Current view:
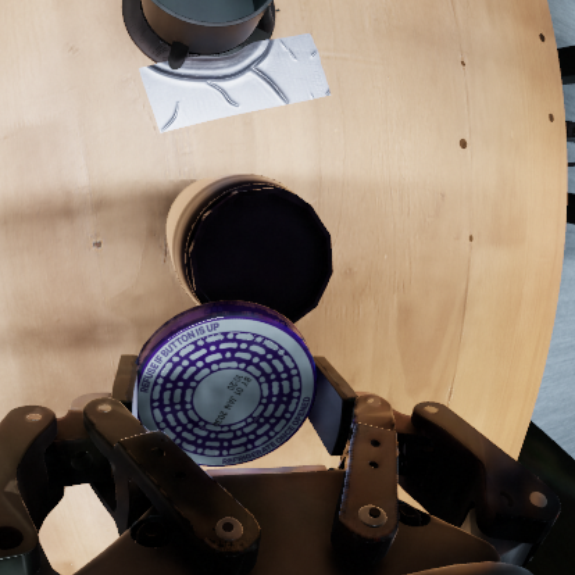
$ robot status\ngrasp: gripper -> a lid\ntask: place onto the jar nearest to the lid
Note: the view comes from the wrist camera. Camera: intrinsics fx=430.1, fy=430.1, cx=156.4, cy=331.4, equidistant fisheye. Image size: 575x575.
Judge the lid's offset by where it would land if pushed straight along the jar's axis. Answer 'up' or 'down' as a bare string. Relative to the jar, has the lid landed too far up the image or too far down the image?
down

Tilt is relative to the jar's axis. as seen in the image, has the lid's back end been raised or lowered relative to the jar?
it's been lowered.

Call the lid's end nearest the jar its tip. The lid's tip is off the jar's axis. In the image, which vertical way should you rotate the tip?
Down

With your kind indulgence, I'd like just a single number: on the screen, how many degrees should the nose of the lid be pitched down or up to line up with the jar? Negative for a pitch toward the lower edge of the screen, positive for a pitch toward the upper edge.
-7°

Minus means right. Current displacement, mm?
18.5 mm

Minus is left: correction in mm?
18.5 mm
